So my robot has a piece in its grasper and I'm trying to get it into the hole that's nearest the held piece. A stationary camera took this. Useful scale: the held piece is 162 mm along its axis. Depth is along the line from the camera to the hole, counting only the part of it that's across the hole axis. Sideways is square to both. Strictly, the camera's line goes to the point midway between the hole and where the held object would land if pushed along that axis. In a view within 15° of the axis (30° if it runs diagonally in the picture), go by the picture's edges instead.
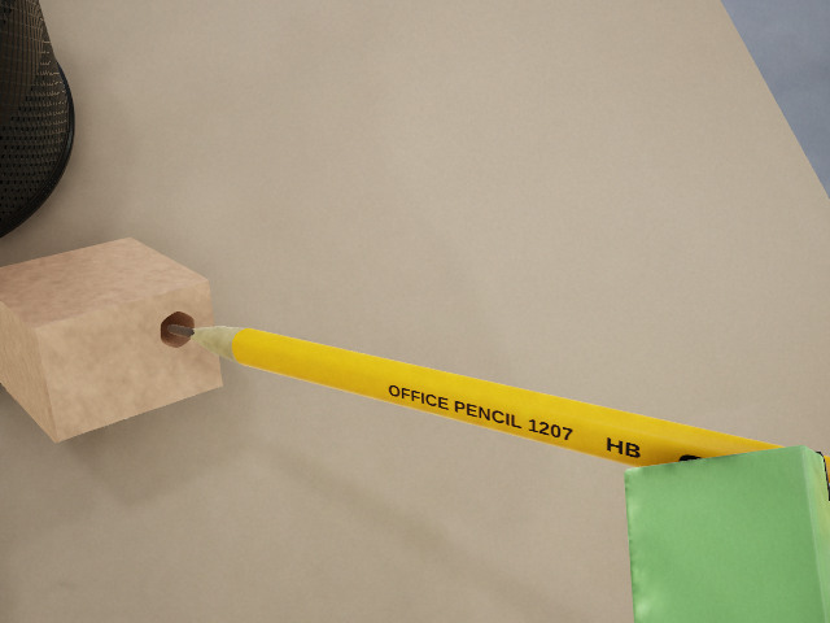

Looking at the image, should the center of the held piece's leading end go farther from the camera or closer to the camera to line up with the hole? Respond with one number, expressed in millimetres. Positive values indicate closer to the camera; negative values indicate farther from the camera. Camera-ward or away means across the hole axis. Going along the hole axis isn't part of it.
-4
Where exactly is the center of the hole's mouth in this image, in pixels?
(177, 329)
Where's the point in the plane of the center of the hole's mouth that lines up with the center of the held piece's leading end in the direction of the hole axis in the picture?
(162, 324)
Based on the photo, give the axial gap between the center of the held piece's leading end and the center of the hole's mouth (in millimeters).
3 mm
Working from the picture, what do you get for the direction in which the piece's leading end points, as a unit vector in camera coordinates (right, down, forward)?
[-0.75, -0.13, 0.65]
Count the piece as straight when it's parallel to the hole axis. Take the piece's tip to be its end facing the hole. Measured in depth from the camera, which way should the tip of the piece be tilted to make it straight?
Away from the camera
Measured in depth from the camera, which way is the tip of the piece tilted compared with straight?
Toward the camera
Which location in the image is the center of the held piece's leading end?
(168, 327)
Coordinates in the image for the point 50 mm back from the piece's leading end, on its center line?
(334, 367)
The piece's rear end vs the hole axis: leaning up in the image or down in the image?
Up
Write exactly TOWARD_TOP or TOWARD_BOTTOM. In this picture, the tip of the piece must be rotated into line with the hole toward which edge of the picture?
TOWARD_TOP
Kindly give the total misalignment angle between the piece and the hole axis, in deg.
12 degrees
